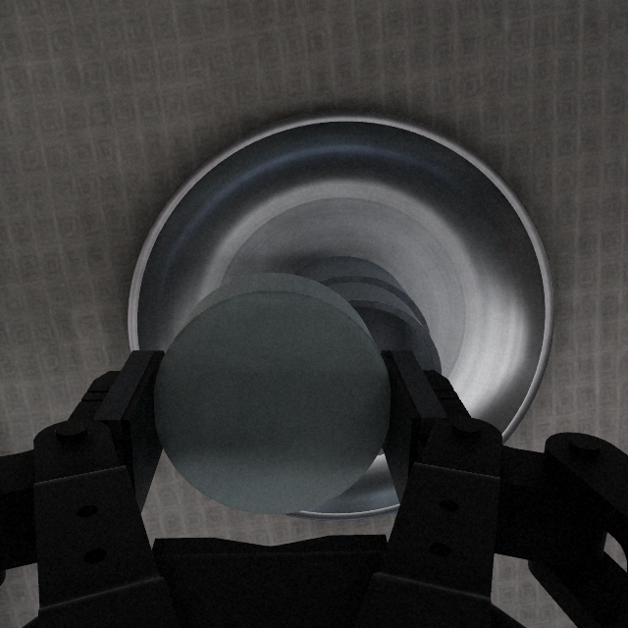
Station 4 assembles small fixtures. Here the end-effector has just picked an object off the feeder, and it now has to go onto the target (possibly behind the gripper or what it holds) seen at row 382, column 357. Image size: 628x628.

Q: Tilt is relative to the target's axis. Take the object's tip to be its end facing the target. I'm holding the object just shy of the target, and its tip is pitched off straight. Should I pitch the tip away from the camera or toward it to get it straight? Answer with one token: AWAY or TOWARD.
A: TOWARD
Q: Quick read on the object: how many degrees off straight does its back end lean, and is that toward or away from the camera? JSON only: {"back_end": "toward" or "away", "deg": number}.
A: {"back_end": "toward", "deg": 2}
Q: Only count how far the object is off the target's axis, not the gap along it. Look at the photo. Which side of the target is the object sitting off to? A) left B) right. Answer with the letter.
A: A
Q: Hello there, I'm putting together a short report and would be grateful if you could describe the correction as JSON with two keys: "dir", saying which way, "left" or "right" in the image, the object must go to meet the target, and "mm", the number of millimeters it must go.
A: {"dir": "right", "mm": 20.9}
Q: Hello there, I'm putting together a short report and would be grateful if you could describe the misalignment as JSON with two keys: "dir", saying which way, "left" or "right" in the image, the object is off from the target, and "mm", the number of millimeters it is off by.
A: {"dir": "left", "mm": 20.9}
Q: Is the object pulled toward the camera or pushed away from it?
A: pulled
